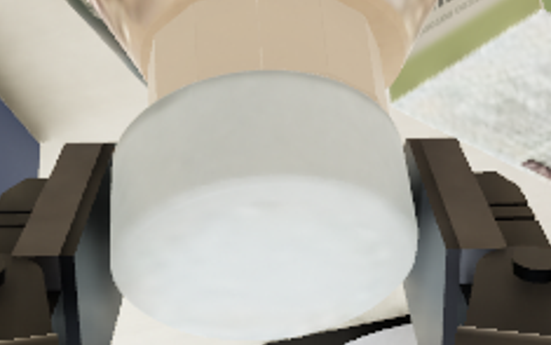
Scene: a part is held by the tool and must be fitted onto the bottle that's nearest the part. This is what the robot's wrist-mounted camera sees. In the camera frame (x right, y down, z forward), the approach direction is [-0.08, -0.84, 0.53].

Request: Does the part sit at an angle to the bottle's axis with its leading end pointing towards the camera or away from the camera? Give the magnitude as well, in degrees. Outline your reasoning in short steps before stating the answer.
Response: Leading end at x=257, y=162
10 mm back along its center line: x=262, y=224
If it were straight, that would be at x=262, y=228
The difference has a component of 3.5 px towards the camera
At about 3.66 px/mm, that's 3.5 / 3.66 = 1.0 mm
Its back end leans asin(1.0 / 10) = 6° that way, so its leading end points away from the camera
Answer: 6° away

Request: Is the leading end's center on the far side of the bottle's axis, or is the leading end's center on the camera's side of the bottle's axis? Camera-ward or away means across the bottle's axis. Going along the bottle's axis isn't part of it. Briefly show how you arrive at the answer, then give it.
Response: Leading end at x=257, y=162, bottle at x=270, y=139
Gap along the axis ≈ 4.9 mm
Pushed straight on, it lands at x=255, y=132
Its miss has a component of 8.2 px towards the camera
Scale that way ≈ 3.93 px/mm
Offset = 8.2 / 3.93 = 2.1 mm
Answer: Camera's side

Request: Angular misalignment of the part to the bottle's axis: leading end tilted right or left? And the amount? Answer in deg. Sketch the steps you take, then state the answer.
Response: Leading end at x=257, y=162
10 mm back along its center line: x=262, y=224
If it were straight, that would be at x=262, y=228
The difference has a component of 0.9 px right
At about 7.75 px/mm, that's 0.9 / 7.75 = 0.1 mm
Its back end leans asin(0.1 / 10) = 1° that way, so its leading end points left
Answer: 1° left

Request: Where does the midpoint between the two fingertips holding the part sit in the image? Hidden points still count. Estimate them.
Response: x=263, y=222

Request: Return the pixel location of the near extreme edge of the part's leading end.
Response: x=249, y=66

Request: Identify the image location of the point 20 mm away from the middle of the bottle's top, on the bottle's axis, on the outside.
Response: x=280, y=270

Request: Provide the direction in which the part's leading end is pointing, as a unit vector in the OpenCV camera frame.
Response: [-0.09, -0.79, 0.61]
